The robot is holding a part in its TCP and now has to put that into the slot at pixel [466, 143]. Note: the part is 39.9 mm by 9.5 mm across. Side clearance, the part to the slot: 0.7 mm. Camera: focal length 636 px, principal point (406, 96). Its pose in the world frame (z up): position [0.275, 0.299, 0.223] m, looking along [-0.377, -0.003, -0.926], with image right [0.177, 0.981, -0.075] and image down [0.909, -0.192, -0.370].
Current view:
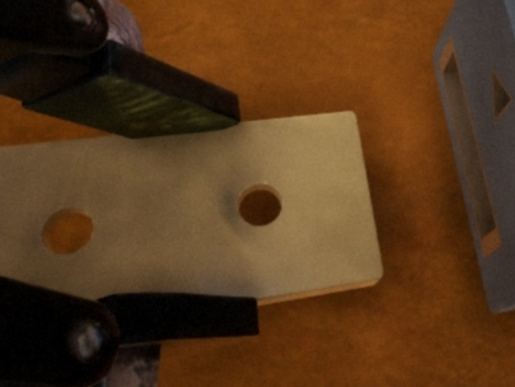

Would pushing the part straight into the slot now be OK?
Not yet. Move the part 9.0 mm up in the image and 13.7 mm closer to the camera. Then guide it straight in.
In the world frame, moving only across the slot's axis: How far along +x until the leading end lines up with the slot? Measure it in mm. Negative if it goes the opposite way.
-4.9
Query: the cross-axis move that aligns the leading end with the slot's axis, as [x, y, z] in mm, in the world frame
[-4.9, 4.0, 15.2]
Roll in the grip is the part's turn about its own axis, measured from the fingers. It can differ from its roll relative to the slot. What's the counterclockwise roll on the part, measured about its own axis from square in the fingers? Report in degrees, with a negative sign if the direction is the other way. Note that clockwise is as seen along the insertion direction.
1
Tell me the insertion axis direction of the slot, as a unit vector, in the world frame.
[0.00, 0.97, -0.26]
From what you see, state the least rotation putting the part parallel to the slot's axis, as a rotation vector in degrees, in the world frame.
[1, 0, -1]
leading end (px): (366, 195)
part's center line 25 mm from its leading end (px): (257, 210)
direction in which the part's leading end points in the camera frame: [0.96, -0.10, 0.26]
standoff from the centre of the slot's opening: 21.7 mm
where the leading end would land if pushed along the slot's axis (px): (454, 184)
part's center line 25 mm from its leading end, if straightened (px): (257, 209)
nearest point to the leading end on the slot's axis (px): (371, 153)
